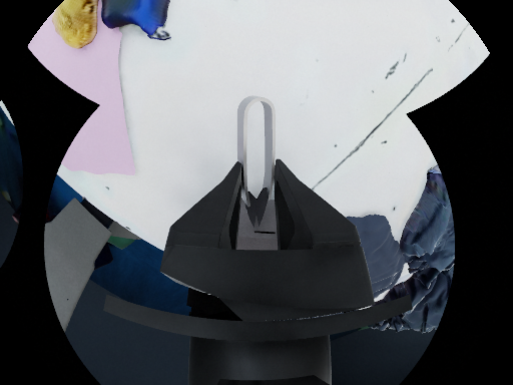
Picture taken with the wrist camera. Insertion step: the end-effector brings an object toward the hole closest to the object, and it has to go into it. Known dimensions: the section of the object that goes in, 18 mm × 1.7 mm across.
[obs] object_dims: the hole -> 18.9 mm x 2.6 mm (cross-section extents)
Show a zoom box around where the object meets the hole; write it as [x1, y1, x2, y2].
[190, 150, 310, 270]
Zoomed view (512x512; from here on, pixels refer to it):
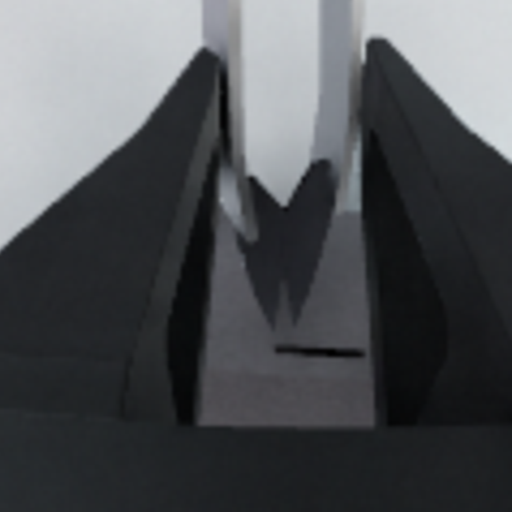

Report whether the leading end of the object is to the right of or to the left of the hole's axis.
Left

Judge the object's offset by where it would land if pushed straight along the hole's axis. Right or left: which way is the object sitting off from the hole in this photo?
left

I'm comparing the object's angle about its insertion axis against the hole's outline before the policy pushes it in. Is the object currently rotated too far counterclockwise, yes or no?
Yes.

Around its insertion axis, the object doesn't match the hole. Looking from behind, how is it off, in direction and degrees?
Counter-clockwise by 27°

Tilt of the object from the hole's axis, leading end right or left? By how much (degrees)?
0 deg

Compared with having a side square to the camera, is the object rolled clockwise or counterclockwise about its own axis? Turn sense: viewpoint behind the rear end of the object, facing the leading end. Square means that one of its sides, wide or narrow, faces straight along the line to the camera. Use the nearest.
Counterclockwise

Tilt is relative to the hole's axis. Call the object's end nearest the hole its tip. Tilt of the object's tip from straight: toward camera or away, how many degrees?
Away, 3°

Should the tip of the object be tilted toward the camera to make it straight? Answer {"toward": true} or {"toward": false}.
{"toward": true}

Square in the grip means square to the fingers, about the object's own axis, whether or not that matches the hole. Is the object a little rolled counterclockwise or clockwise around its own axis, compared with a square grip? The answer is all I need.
Counterclockwise

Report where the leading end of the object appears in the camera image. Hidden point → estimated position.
x=283, y=331

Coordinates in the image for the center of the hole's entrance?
x=319, y=352

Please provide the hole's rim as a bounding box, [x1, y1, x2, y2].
[273, 345, 364, 357]

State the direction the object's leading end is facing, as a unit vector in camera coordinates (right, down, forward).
[0.00, 0.80, 0.59]

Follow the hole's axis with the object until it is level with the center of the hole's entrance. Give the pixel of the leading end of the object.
x=283, y=351

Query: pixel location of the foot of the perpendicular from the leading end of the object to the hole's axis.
x=320, y=331

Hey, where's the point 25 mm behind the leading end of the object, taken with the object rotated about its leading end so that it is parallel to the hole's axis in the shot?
x=285, y=232
